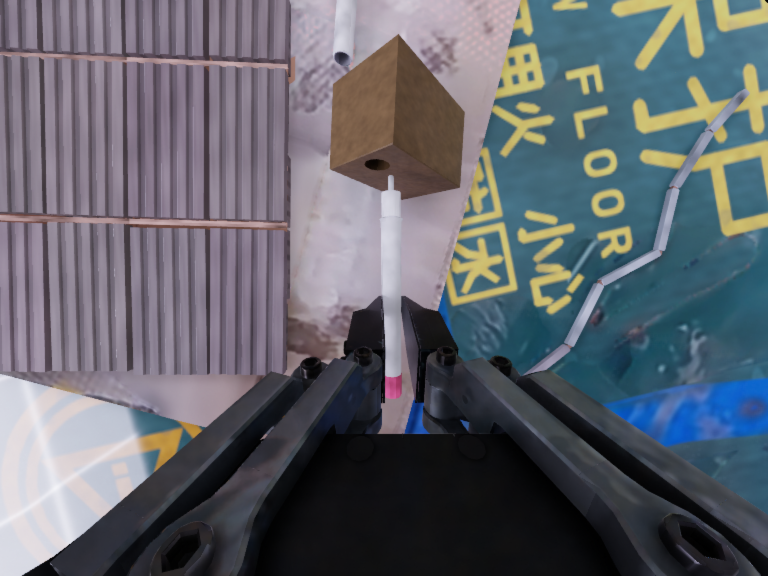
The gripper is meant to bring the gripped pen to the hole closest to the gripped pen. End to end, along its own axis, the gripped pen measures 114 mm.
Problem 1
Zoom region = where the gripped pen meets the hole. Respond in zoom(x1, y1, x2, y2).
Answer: zoom(300, 130, 440, 270)
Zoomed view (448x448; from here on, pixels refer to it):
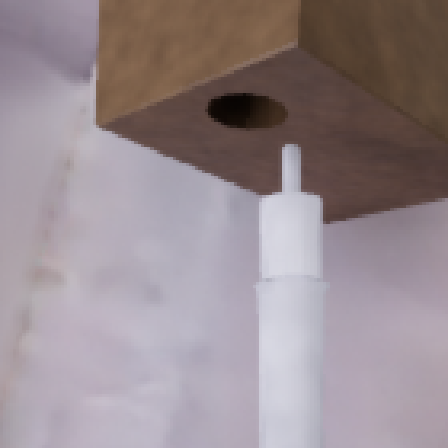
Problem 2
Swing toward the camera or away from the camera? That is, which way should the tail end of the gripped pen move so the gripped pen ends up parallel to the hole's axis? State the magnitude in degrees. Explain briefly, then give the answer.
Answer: If it were straight, the gripped pen would be seen about 68° from end-on
It's seen about 73° from end-on
Its tail end leans 73 - 68 = 5° away from the camera, so its leading end points toward the camera
Final answer: 5° toward
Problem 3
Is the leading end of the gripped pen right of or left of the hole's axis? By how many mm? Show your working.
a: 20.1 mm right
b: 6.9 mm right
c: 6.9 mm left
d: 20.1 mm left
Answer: Leading end at [290, 143], hole at [247, 112]
Gap along the axis ≈ 3.7 mm
Pushed straight in, it lands at [291, 119]
Its miss has a component of 45.0 px right
Scale that way ≈ 6.55 px/mm
Offset = 45.0 / 6.55 = 6.9 mm
Final answer: b
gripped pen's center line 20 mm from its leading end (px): [291, 277]
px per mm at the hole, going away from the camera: 2.9
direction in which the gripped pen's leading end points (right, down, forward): [-0.01, -0.99, -0.12]
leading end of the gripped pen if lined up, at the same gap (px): [246, 137]
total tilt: 6°
